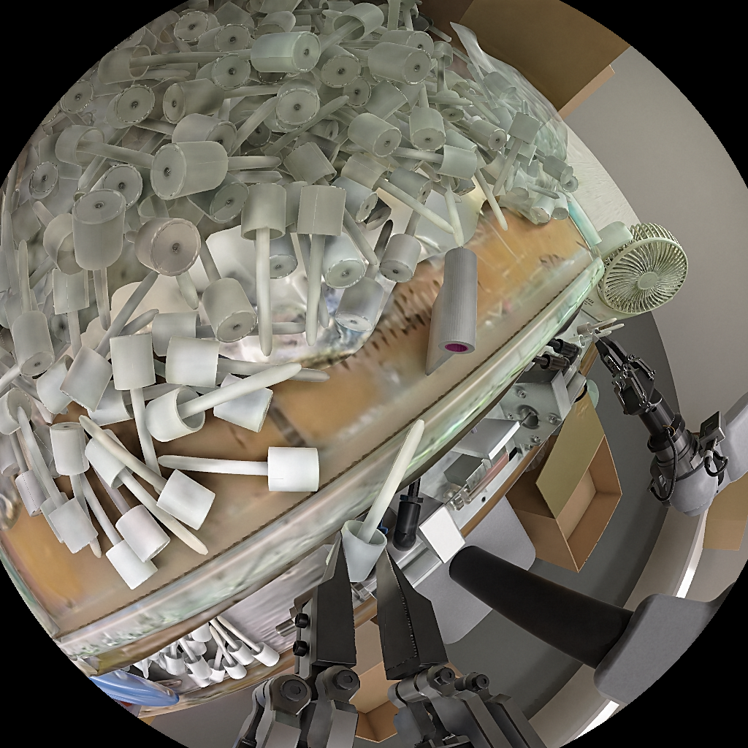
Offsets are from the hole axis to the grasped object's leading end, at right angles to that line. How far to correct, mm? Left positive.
-10 mm

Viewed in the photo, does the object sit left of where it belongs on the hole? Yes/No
Yes

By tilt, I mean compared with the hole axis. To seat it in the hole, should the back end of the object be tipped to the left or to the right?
right

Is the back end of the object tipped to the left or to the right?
left

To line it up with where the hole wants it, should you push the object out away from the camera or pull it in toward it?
Pull in

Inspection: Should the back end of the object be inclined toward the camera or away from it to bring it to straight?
The back end should be inclined 4.6° toward the camera.
